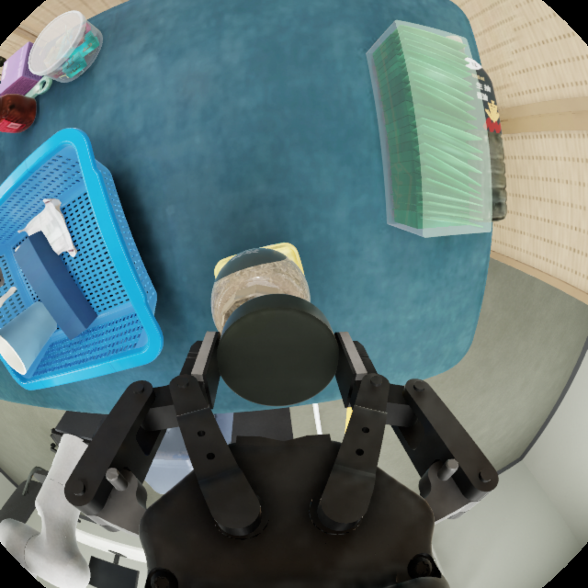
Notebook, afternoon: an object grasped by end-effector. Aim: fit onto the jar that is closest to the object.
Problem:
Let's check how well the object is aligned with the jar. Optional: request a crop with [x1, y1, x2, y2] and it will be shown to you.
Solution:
[180, 250, 370, 440]
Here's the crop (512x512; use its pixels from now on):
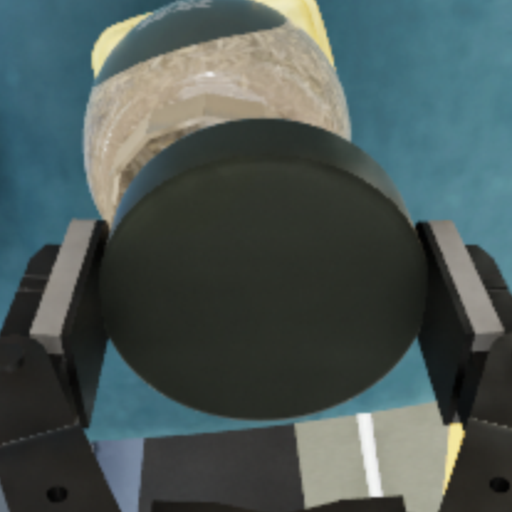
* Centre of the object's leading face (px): (261, 253)
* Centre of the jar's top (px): (214, 220)
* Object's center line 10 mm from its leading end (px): (263, 281)
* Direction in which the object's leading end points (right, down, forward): [-0.08, -0.39, 0.92]
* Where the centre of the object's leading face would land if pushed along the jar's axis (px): (256, 191)
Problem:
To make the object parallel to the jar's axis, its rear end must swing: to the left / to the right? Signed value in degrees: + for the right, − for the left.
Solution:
1
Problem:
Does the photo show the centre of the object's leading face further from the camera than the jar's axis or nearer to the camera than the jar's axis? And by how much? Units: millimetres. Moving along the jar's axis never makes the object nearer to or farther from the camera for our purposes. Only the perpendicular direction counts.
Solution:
8.1 mm nearer
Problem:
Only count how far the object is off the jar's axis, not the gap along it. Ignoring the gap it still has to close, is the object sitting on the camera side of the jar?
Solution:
Yes
